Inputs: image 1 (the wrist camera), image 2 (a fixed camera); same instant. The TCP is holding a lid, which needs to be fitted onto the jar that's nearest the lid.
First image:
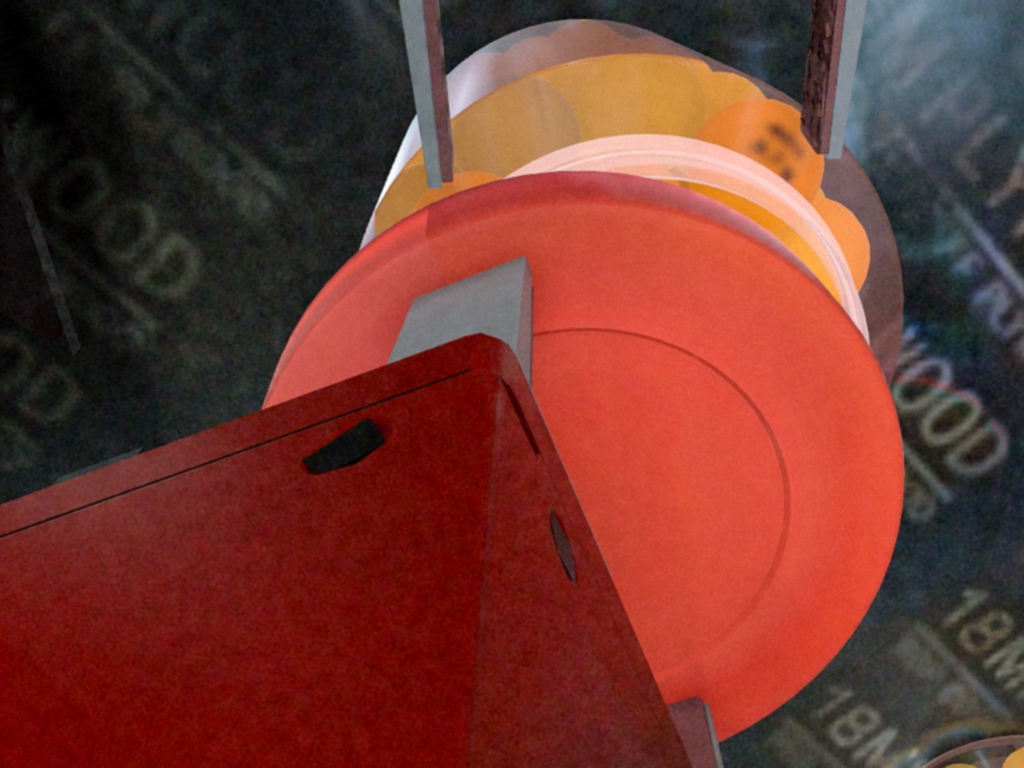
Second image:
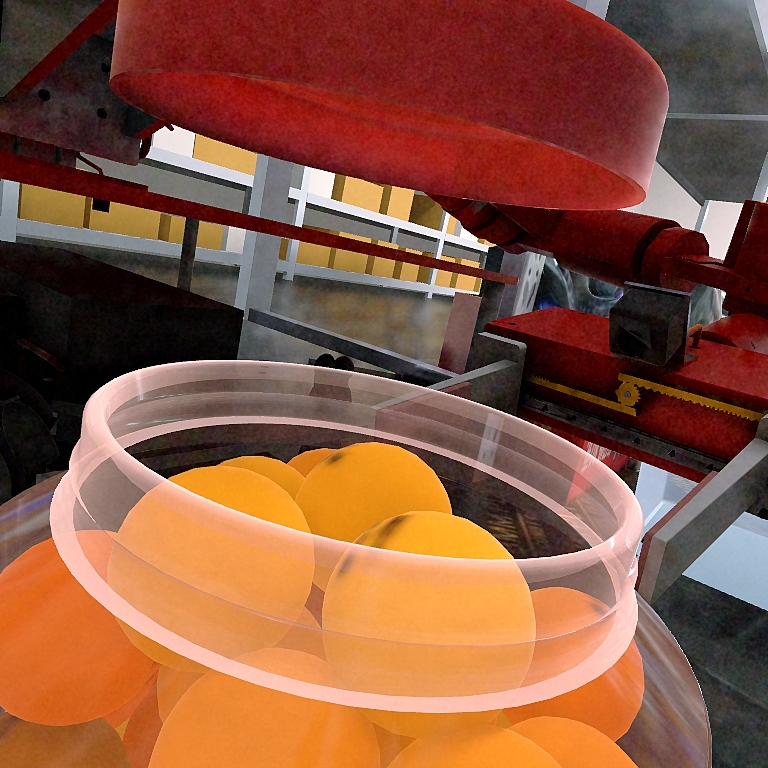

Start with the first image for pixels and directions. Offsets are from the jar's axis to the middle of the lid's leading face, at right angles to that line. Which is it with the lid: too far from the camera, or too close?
Too close to the camera, 15 mm.
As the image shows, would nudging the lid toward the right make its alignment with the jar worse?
No
